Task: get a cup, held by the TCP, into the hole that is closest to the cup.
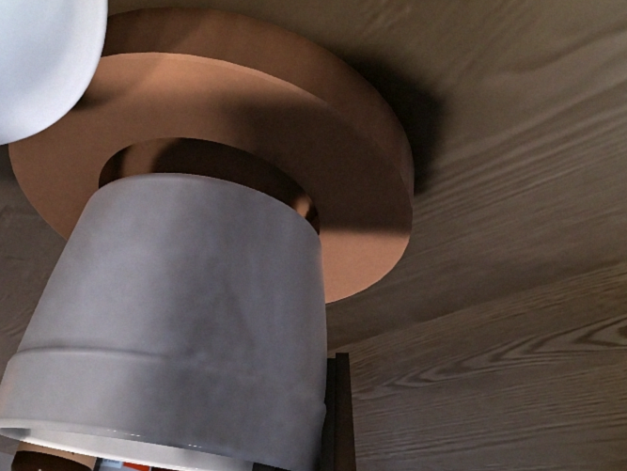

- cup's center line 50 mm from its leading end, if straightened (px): (163, 388)

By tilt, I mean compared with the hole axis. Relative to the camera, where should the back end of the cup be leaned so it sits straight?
Toward the camera

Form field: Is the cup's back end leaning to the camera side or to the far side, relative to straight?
The back end leans 8° to the far side.
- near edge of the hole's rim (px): (228, 145)
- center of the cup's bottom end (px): (206, 231)

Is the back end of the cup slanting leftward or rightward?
It slants rightward.
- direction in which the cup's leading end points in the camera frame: [0.13, -0.90, 0.42]

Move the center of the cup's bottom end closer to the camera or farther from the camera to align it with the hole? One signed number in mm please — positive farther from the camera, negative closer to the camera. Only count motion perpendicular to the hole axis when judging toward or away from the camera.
19

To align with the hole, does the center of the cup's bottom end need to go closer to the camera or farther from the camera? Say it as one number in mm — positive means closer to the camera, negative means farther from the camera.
-19
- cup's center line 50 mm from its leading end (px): (172, 396)
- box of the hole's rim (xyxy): [99, 137, 319, 274]
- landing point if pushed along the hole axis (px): (219, 185)
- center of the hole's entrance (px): (208, 216)
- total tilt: 8 degrees
